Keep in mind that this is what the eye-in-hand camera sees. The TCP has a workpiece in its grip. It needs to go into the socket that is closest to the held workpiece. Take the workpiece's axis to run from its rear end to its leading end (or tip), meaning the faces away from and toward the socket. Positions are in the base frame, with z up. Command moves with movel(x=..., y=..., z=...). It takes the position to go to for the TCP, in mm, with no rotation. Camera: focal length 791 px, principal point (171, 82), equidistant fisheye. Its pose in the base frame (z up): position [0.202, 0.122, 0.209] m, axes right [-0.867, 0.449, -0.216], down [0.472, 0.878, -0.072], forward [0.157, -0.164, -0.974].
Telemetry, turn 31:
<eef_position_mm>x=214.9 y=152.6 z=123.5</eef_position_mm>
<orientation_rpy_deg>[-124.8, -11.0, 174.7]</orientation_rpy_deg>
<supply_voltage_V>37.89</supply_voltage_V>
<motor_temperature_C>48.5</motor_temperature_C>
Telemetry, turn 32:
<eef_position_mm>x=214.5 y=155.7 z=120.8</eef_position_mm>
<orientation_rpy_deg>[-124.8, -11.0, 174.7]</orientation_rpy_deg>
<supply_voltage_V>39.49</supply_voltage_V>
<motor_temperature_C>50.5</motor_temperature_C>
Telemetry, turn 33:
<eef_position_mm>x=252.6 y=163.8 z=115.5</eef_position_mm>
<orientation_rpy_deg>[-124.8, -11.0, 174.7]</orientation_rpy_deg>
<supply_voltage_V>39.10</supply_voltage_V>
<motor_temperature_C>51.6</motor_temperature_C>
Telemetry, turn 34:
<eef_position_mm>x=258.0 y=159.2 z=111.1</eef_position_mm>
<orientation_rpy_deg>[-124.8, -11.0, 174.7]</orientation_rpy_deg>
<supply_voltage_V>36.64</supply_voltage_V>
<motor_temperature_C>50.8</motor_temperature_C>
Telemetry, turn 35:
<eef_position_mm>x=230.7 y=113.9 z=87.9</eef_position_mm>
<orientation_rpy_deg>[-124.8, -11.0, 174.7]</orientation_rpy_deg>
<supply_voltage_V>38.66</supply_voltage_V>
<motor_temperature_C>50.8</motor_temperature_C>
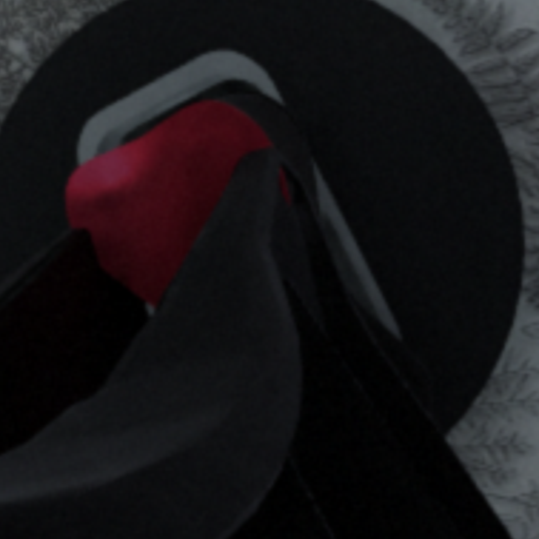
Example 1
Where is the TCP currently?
x=230.7 y=113.9 z=87.9

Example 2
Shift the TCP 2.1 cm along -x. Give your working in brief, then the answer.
Now at x=230.7 y=113.9 z=87.9
Move by x=-21.0 y=0.0 z=0.0
x: 230.7 - 21.0 = 209.7
y: 113.9 + 0.0 = 113.9
z: 87.9 + 0.0 = 87.9
Answer: movel(x=209.7, y=113.9, z=87.9)
